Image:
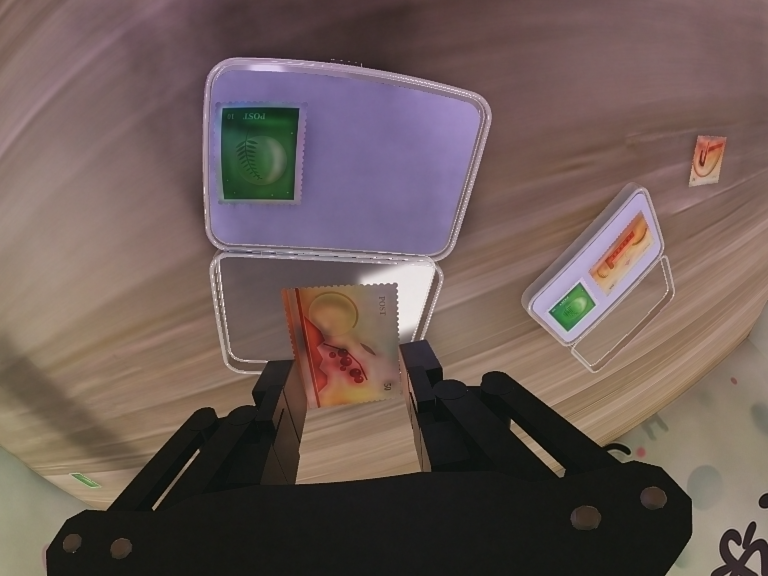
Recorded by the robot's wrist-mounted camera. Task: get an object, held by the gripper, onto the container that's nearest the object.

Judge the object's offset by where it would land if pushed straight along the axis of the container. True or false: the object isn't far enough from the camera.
False
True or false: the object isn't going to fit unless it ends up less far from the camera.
True
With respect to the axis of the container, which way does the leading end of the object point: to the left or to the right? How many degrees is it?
5 deg right
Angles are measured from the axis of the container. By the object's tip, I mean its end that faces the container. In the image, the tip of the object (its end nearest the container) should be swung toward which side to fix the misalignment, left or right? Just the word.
left
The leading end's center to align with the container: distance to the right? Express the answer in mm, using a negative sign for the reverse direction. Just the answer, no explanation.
-0.1
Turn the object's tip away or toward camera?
toward
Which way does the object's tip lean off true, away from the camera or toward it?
Away
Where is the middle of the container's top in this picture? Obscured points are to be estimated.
[332, 255]
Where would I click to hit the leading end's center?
[346, 349]
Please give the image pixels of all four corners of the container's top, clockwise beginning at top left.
[207, 53], [498, 95], [410, 374], [226, 373]
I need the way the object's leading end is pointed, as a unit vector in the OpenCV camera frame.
[-0.09, -0.40, 0.91]
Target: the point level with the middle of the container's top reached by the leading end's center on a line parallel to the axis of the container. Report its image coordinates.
[337, 290]
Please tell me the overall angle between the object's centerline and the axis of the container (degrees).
14
